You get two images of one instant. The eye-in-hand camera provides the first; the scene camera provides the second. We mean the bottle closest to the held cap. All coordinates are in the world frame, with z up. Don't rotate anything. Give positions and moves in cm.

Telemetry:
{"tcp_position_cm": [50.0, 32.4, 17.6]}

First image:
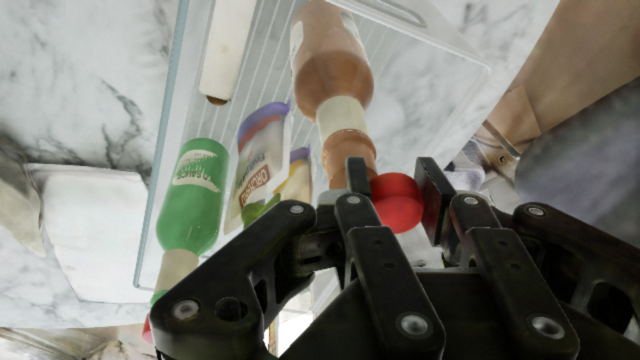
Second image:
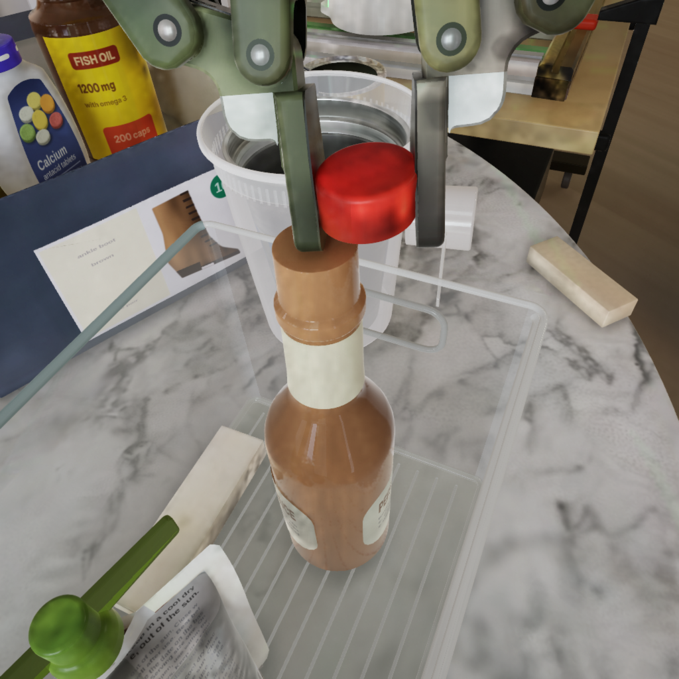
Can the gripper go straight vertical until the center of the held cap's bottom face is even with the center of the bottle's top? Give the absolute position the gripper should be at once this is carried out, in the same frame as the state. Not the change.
[50.0, 32.4, 16.8]
